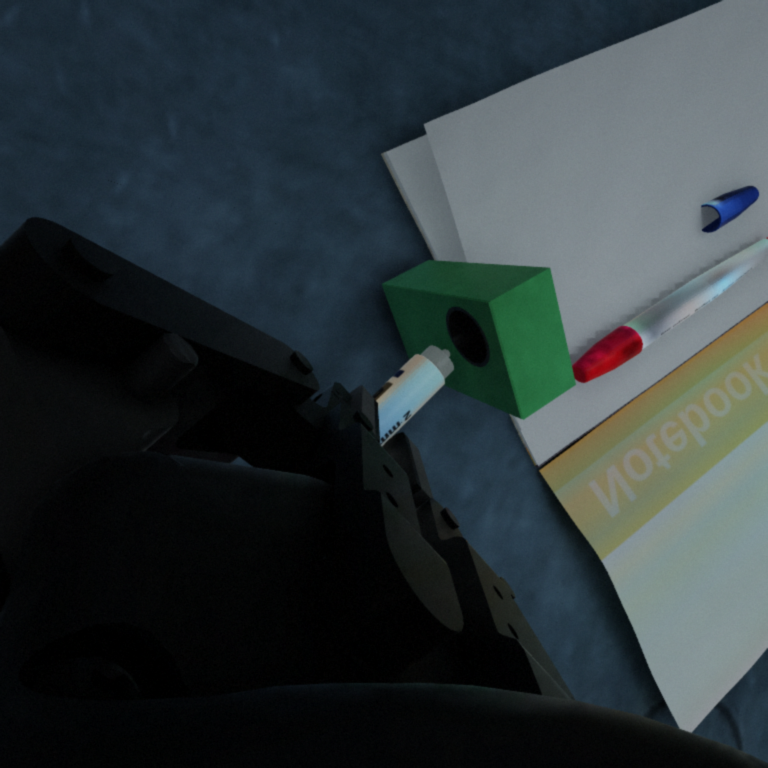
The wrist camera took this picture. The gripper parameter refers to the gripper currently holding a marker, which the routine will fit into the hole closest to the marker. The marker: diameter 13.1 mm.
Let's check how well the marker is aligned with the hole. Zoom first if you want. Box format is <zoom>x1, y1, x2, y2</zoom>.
<zoom>320, 270, 540, 490</zoom>
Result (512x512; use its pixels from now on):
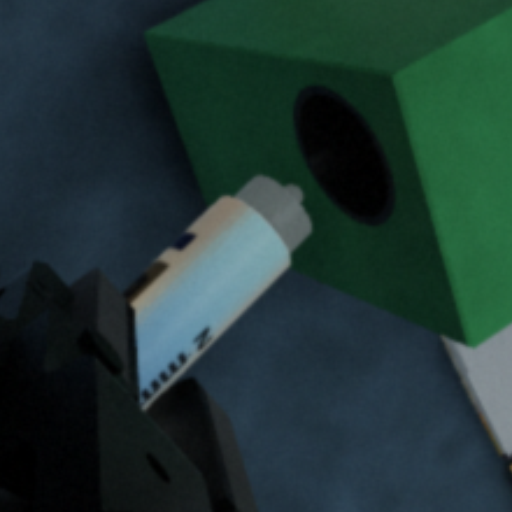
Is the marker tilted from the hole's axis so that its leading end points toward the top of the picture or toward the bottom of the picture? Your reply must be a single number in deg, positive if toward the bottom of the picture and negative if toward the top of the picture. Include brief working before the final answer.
Leading end at (299, 188)
30 mm back along its center line: (146, 338)
If it were straight, that would be at (116, 294)
The difference has a component of 52.9 px toward the bottom of the picture
At about 7.67 px/mm, that's 52.9 / 7.67 = 6.9 mm
Its rear end leans asin(6.9 / 30) = 13° that way, so its leading end points toward the top of the picture
Answer: -13
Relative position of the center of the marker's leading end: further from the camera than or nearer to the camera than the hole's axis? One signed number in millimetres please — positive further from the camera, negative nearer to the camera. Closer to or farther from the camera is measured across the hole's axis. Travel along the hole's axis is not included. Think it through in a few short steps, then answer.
Leading end at (299, 188), hole at (342, 156)
Gap along the axis ≈ 4.1 mm
Pushed straight in, it lands at (322, 175)
Its miss has a component of 26.2 px further from the camera
Scale that way ≈ 3.43 px/mm
Offset = 26.2 / 3.43 = 7.6 mm
Answer: +7.6
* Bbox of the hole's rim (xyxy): [299, 94, 387, 217]
